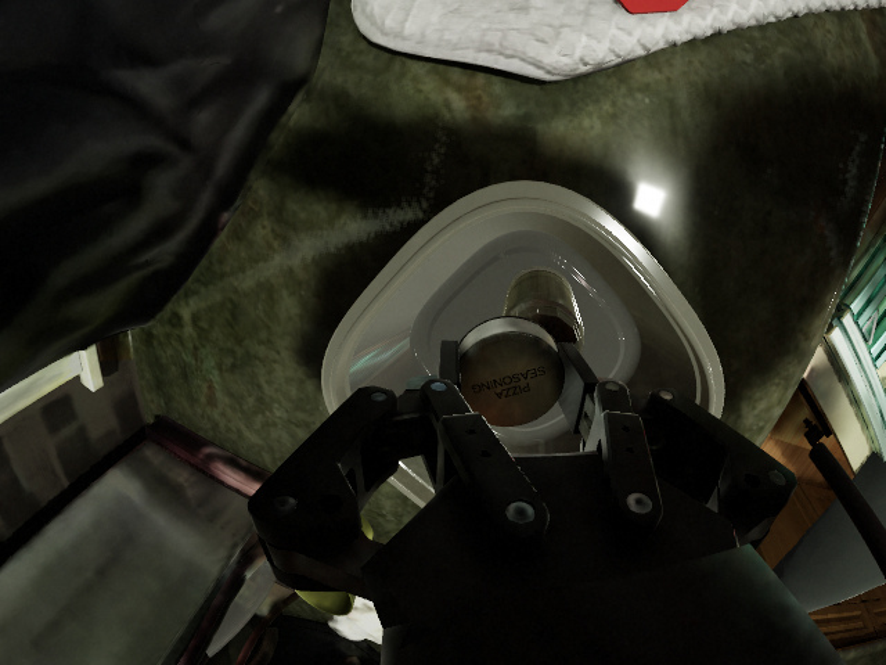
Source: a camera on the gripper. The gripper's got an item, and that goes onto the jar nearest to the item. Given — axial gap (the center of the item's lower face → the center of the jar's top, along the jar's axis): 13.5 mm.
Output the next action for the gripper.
Tilt the item's tail end 9° left and 3° to the near side, pivoting on its leading end. Move the item 14.2 mm right and 1.2 mm to the near side. Then push it straight on.
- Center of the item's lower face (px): (507, 364)
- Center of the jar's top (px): (541, 351)
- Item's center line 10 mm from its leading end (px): (509, 377)
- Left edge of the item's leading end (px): (453, 364)
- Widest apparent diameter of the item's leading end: 107 px
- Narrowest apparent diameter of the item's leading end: 93 px
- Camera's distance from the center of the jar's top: 18.0 cm
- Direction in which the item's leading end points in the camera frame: [0.06, -0.42, 0.91]
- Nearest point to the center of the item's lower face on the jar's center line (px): (541, 364)
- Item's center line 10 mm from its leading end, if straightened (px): (505, 376)
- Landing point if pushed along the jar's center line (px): (509, 351)
